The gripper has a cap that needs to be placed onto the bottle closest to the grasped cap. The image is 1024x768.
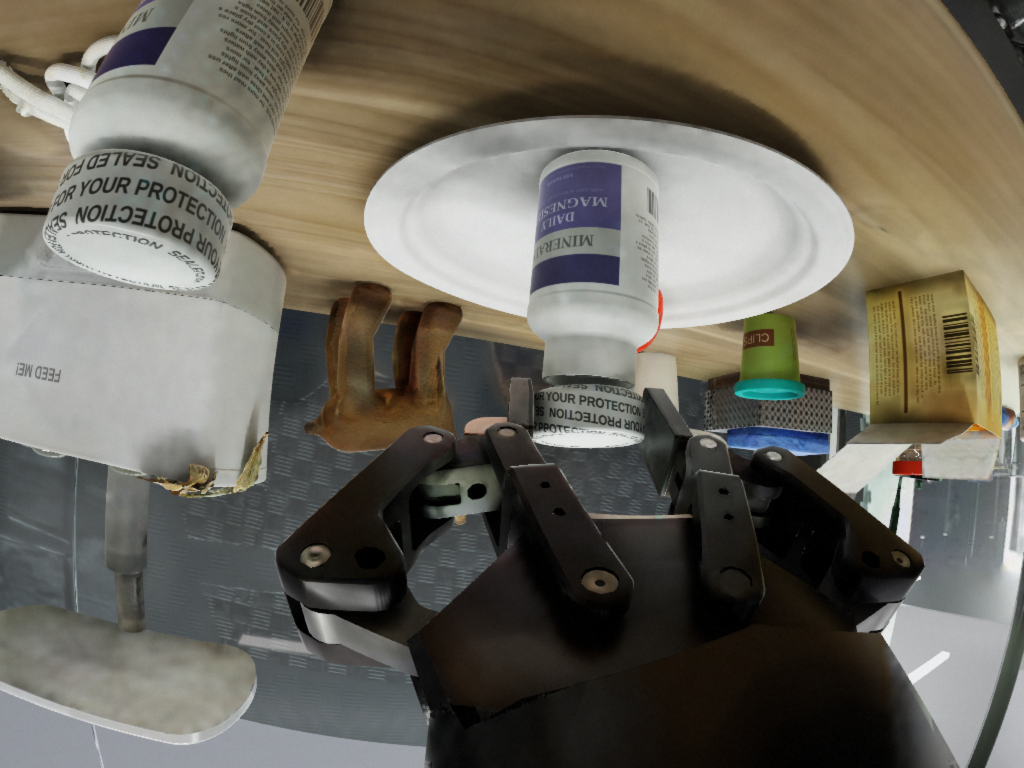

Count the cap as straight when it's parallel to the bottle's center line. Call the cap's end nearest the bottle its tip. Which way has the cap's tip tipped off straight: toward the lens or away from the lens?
Away from the lens, by 6°.
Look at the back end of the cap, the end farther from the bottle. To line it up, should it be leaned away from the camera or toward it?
Away
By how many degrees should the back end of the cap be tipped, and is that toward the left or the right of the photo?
4°, toward the left.
